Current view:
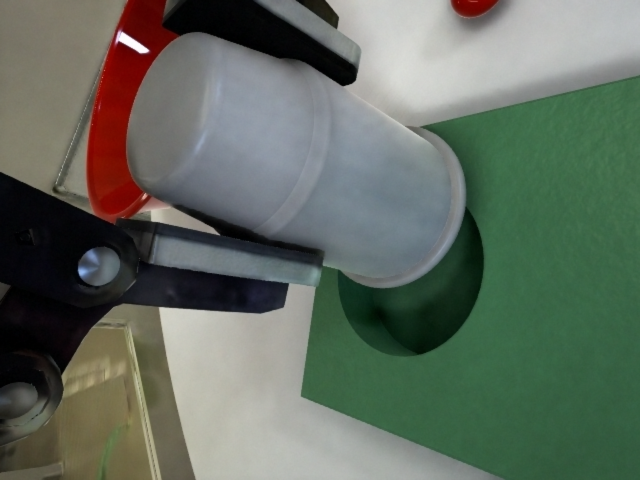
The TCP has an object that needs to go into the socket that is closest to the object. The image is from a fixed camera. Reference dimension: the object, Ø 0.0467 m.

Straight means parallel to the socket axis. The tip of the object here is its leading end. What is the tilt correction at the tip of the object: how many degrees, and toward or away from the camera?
6° toward the camera
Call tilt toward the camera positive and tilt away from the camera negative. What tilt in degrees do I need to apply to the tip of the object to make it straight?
+6°
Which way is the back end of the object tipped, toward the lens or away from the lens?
Toward the lens
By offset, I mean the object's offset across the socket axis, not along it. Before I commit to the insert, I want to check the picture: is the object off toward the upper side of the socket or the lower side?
It's off toward the upper side in the picture.
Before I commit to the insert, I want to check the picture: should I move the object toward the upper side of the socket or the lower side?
Move it toward the lower side in the picture.
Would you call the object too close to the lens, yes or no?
No
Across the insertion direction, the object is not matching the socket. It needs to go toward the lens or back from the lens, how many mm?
Toward the lens, 6.6 mm.
